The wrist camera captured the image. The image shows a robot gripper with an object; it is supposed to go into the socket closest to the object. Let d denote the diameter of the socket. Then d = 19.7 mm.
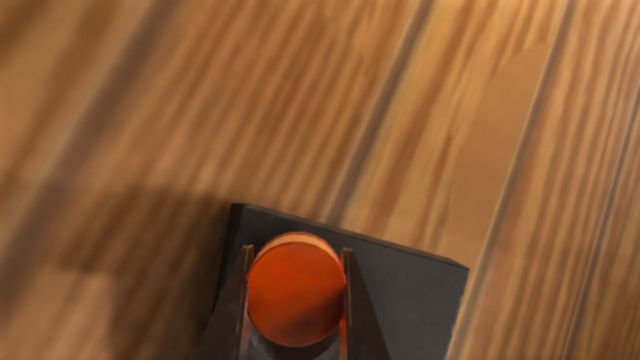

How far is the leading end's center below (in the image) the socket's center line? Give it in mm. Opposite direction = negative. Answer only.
-8
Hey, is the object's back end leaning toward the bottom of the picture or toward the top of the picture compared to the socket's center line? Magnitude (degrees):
1.5° up
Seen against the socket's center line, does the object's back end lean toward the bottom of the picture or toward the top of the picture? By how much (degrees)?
1.5° up
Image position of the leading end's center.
(297, 278)
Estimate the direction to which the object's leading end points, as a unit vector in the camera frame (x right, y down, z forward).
[-0.03, 0.04, 1.00]
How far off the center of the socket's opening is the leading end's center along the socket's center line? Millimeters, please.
Hard to tell when looking along the axis: about 0 to 10 mm. A look from the side would help.
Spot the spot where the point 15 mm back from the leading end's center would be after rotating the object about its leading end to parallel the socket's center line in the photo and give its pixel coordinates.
(295, 289)
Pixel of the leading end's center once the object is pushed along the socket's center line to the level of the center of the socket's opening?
(297, 274)
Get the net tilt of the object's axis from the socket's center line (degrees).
1.6
